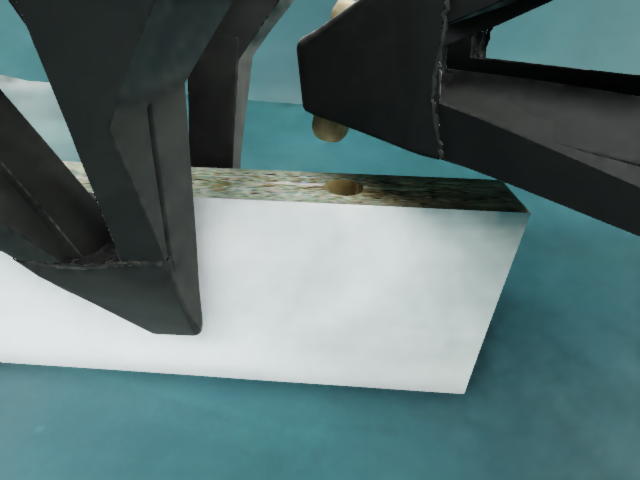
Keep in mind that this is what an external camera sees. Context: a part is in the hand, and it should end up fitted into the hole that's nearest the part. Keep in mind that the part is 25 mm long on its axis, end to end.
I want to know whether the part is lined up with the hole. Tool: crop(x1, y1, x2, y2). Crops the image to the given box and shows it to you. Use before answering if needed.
crop(270, 90, 400, 220)
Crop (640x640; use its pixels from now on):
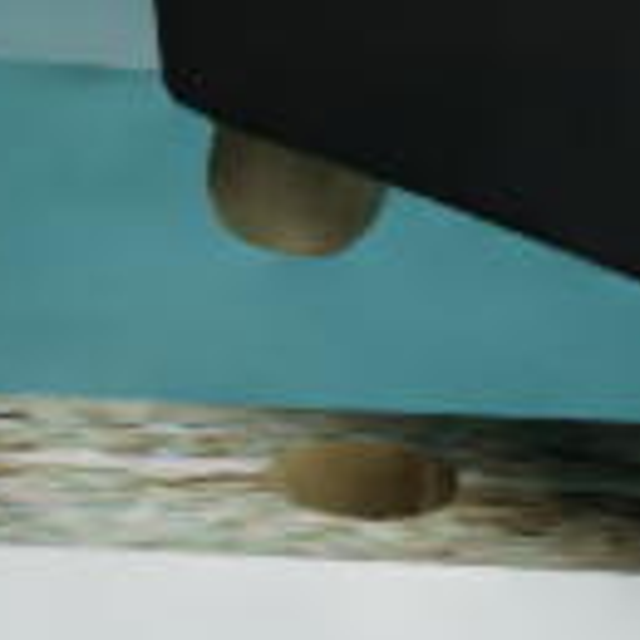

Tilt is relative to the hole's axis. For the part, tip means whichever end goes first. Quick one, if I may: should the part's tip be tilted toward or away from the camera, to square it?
Toward

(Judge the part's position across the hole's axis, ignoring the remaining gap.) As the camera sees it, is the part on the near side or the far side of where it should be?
the far side

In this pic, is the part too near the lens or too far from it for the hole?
Too far

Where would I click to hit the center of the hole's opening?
[361, 478]

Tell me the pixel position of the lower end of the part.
[286, 230]

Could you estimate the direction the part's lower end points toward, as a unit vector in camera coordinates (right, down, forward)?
[-0.18, 0.77, 0.61]

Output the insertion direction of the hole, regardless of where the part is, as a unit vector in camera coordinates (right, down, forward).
[-0.02, 0.85, 0.53]

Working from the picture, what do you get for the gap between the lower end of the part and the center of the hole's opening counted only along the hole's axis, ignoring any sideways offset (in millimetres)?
8 mm

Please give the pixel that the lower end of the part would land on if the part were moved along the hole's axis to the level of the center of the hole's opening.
[280, 409]
